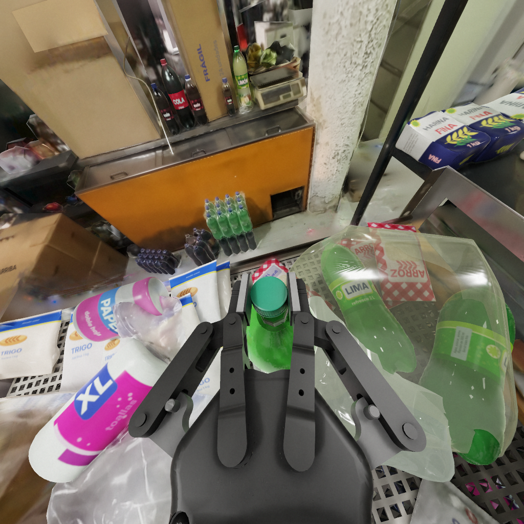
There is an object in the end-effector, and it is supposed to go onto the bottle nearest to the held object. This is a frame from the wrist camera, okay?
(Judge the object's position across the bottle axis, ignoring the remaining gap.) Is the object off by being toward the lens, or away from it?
Away from the lens, 7.0 mm.
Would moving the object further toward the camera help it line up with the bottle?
Yes
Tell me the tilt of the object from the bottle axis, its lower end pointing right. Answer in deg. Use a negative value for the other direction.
-1
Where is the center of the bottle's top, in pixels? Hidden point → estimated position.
[272, 308]
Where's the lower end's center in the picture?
[270, 299]
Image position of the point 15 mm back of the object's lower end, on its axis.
[268, 293]
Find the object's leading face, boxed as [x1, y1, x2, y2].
[252, 283, 288, 317]
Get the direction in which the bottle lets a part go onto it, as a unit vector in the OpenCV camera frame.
[0.14, 0.52, 0.84]
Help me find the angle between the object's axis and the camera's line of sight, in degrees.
21°
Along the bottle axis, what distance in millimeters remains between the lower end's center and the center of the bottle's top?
Unclear from this far: roughly 0 to 5 mm. A closer look would help.
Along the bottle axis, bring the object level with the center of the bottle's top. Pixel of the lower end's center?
[270, 300]
